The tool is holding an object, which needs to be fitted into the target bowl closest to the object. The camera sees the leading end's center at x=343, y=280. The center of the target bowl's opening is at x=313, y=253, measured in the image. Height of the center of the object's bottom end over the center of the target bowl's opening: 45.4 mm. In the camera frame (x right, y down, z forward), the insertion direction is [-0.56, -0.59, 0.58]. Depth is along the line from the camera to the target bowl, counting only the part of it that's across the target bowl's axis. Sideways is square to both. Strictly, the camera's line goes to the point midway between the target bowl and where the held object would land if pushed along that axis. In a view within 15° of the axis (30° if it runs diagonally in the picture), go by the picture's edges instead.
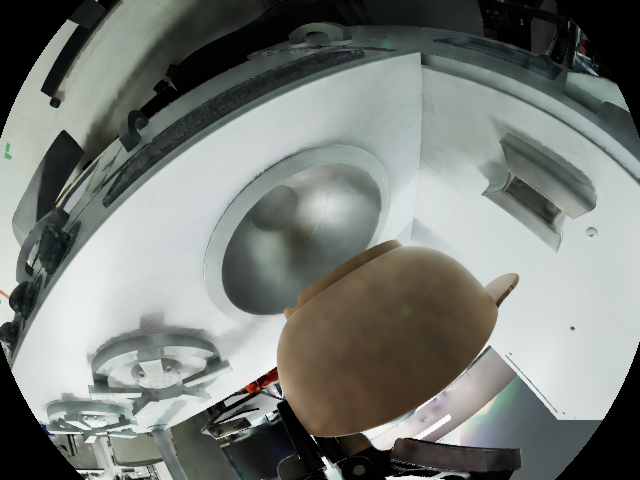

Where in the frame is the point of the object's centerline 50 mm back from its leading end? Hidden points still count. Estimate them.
x=391, y=355

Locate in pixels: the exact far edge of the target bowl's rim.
x=339, y=282

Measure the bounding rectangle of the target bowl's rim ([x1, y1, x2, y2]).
[222, 164, 380, 314]

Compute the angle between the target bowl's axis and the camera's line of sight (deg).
56°

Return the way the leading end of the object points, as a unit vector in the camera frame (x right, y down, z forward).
[-0.50, -0.79, 0.36]

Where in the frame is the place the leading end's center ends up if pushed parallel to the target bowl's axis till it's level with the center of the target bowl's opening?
x=300, y=233

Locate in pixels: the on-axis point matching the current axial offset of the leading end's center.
x=350, y=295

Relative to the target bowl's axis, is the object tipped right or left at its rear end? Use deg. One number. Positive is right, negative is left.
-9

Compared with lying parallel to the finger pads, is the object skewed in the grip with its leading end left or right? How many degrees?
Left, 8°

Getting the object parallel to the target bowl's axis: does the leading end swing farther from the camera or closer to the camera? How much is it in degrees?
Farther, 14°

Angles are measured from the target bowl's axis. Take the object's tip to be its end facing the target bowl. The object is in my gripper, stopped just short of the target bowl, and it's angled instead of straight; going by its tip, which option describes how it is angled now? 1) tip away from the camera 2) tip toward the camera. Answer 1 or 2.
2

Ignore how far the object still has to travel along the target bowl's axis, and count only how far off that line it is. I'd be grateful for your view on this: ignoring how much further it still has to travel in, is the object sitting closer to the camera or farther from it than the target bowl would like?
closer

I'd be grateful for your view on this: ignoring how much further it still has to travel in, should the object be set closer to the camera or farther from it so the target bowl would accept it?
farther

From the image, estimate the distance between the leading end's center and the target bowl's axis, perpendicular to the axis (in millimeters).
27.4 mm
